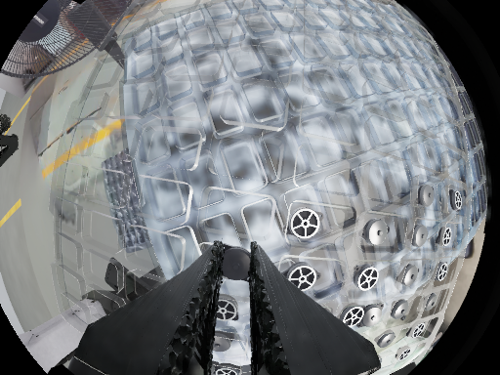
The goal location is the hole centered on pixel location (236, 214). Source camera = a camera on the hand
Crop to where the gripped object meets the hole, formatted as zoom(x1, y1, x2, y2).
zoom(120, 150, 340, 370)
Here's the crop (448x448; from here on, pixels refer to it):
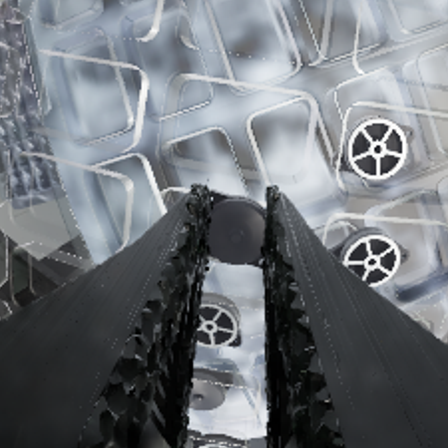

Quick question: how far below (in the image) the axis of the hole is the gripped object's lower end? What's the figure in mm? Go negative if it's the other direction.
27.3

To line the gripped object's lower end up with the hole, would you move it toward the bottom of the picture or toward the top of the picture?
Up

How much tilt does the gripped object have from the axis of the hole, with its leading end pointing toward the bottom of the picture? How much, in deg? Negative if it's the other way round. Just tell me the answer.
1
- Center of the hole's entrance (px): (237, 129)
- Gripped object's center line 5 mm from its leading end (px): (236, 233)
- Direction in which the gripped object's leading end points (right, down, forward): [-0.05, 0.09, 0.99]
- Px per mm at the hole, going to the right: 3.7
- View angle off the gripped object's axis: 17°

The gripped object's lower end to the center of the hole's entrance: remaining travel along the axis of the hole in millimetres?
Unclear from nearly end-on: about 0 to 7 mm. A look from the side would settle it.
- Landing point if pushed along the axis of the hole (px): (237, 226)
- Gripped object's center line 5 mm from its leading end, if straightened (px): (235, 234)
